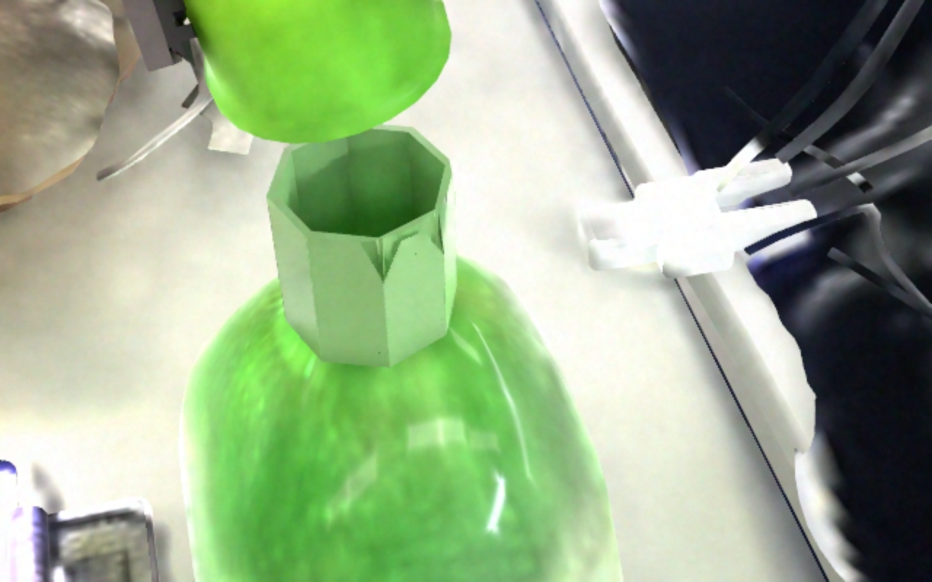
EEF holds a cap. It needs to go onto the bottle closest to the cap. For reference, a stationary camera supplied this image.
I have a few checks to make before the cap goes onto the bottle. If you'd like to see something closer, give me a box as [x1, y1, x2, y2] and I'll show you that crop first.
[150, 0, 540, 390]
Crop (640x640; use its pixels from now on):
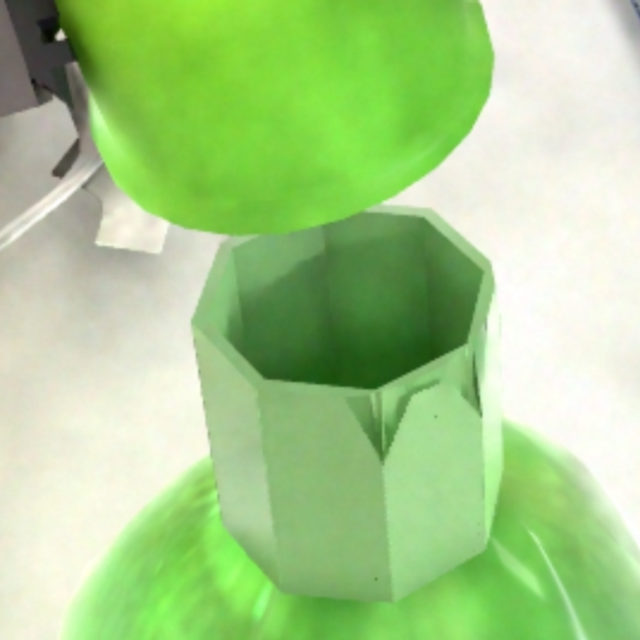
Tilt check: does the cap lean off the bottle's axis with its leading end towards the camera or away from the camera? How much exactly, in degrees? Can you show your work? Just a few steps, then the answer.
If it were straight, the cap would be seen about 54° from end-on
It's seen about 50° from end-on
Its top leans 54 - 50 = 4° towards the camera, so its leading end points away from the camera
Answer: away, 4°
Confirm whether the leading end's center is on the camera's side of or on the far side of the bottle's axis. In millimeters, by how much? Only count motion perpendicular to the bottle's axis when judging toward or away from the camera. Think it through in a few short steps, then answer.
Leading end at (295, 93), bottle at (346, 294)
Gap along the axis ≈ 25.1 mm
Pushed straight on, it lands at (317, 301)
Its miss has a component of 4.5 px towards the camera
Scale that way ≈ 6.68 px/mm
Offset = 4.5 / 6.68 = 0.7 mm
Answer: camera's side, 0.7 mm
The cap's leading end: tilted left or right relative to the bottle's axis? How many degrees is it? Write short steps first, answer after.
Leading end at (295, 93)
10 mm back along its center line: (269, 7)
If it were straight, that would be at (285, 0)
The difference has a component of 16.2 px left
At about 11.47 px/mm, that's 16.2 / 11.47 = 1.4 mm
Its top leans asin(1.4 / 10) = 8° that way, so its leading end points right
Answer: right, 8°
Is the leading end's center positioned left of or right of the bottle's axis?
left
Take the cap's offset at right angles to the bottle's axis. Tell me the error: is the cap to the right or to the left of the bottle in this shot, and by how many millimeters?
To the left, 2.9 millimeters
